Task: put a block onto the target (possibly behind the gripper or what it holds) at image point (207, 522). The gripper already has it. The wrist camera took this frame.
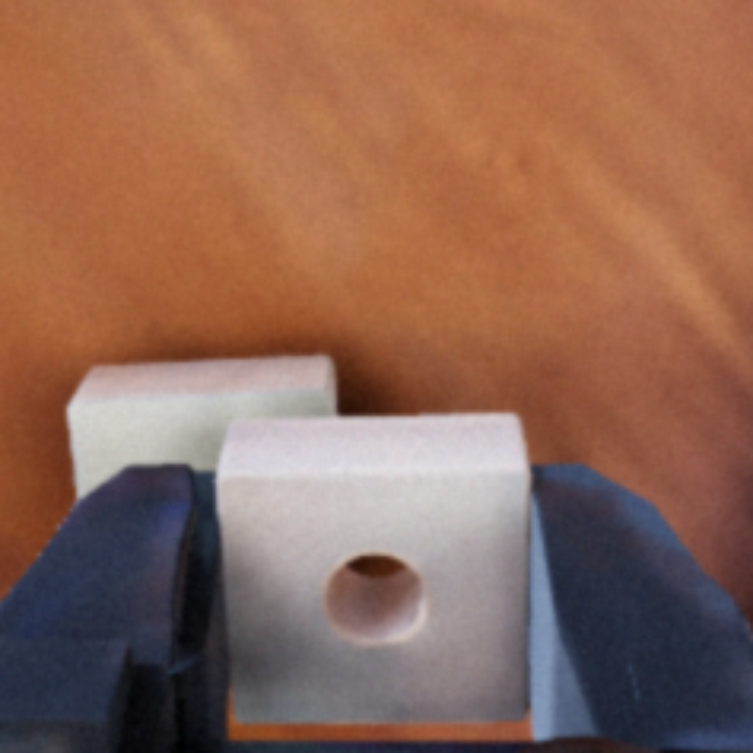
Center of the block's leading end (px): (376, 538)
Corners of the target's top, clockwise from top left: (64, 399), (331, 387), (346, 641), (90, 649)
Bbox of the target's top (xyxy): [64, 387, 346, 649]
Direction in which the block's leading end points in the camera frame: [0.08, -0.39, 0.92]
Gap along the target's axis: 3.4 mm
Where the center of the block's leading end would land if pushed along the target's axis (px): (376, 527)
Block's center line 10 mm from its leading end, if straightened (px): (376, 572)
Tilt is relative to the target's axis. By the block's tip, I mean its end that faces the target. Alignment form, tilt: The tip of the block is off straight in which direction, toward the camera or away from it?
The tip is off straight by 6° toward the camera.
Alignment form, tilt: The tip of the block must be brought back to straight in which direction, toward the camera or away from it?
The tip must be brought back 6° away from the camera.
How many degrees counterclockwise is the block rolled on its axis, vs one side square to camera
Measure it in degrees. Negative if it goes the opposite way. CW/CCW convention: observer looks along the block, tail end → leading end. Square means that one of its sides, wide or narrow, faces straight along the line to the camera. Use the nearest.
2
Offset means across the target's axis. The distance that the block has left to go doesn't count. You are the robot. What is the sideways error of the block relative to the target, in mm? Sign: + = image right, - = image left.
+18.9 mm
